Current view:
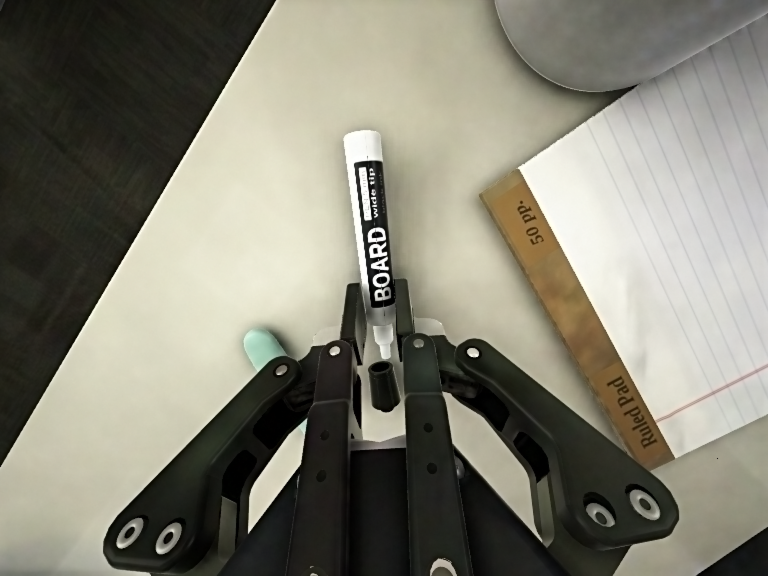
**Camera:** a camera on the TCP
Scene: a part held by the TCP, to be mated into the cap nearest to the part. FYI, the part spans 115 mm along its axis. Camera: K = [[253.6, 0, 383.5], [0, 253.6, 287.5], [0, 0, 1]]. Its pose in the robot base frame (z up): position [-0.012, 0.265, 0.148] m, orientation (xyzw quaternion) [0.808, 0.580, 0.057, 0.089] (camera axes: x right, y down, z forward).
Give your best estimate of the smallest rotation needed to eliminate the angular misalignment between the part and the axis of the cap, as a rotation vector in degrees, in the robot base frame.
[-1, -5, 3]
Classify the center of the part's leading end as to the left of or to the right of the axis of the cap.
Right
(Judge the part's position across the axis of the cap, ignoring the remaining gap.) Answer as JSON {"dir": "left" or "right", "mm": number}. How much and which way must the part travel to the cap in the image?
{"dir": "left", "mm": 4.3}
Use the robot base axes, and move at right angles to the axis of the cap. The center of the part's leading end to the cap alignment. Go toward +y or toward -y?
-y
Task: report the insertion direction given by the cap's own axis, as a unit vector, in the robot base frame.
[0.98, -0.17, 0.01]
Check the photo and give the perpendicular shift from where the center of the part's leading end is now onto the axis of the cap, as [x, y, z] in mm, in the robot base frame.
[-0.8, -4.6, -3.1]
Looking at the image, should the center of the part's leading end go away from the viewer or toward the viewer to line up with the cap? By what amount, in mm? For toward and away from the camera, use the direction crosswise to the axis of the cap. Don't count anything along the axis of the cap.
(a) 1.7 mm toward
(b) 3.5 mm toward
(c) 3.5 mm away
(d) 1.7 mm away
c
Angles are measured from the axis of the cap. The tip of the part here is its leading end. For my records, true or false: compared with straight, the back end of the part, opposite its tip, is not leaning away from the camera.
True
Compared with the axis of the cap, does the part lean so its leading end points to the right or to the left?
Left
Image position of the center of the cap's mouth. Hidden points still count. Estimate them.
[380, 367]
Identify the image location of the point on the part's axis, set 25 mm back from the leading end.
[381, 318]
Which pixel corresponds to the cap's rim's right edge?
[389, 365]
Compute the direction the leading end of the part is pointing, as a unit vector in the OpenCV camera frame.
[0.10, 0.95, 0.28]
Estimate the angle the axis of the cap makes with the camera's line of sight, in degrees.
62 degrees
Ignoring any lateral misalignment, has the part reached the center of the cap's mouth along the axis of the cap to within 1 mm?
No
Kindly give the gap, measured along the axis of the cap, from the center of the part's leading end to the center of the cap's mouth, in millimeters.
6.8 mm
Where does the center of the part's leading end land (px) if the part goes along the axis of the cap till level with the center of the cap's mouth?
[388, 368]
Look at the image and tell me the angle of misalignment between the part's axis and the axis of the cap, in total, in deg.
6 degrees
